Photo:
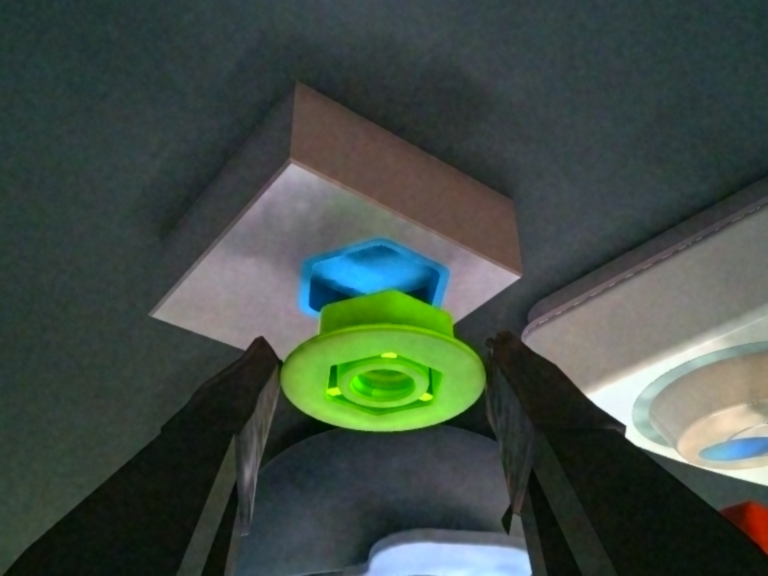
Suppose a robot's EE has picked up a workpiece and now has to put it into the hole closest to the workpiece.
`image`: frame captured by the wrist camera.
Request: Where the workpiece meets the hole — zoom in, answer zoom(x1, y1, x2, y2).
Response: zoom(300, 190, 570, 460)
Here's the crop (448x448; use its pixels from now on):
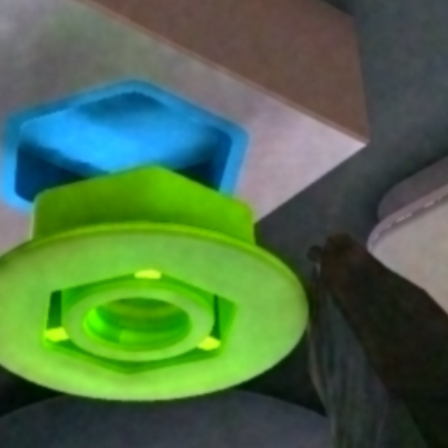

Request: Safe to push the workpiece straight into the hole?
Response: No. Move the workpiece 0.0019 m left and 0.0027 m away from the camera. Then slide it straight in.
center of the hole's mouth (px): [120, 166]
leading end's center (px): [137, 233]
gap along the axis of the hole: 0.0114 m
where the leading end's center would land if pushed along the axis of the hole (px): [136, 152]
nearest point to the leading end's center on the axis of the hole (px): [121, 246]
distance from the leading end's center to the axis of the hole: 0.0033 m
